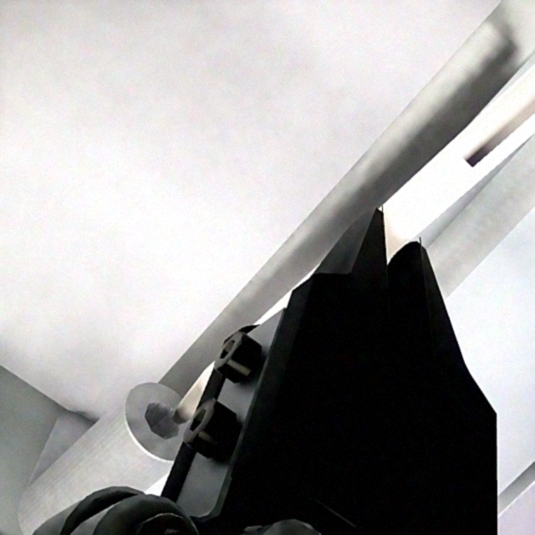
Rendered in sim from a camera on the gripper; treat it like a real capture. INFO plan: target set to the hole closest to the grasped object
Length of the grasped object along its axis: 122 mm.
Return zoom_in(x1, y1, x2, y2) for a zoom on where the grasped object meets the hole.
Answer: zoom_in(130, 380, 230, 480)
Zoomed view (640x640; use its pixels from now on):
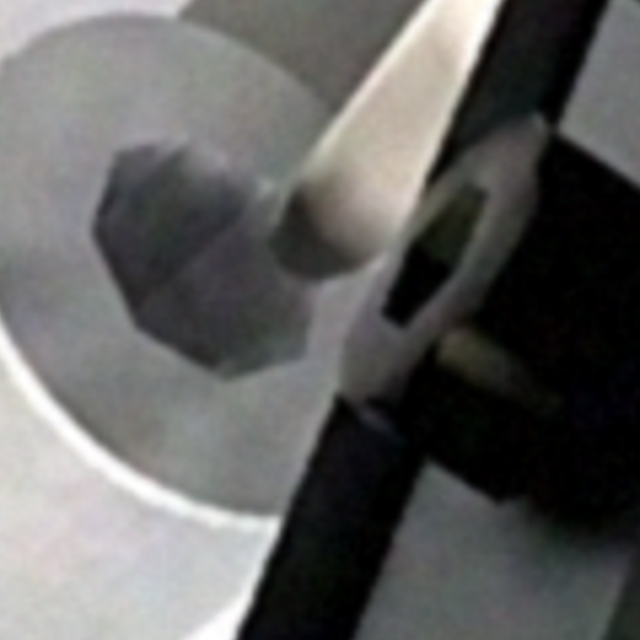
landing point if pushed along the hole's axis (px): (277, 270)
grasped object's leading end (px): (301, 249)
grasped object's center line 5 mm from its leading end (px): (384, 175)
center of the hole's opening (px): (208, 255)
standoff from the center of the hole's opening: 1 mm

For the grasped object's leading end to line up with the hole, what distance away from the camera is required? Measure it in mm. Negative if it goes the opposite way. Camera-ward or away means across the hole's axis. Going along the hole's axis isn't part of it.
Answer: -2

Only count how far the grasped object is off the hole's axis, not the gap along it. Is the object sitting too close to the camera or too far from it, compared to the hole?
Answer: Too far
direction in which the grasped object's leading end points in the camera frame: [-0.64, 0.63, 0.44]
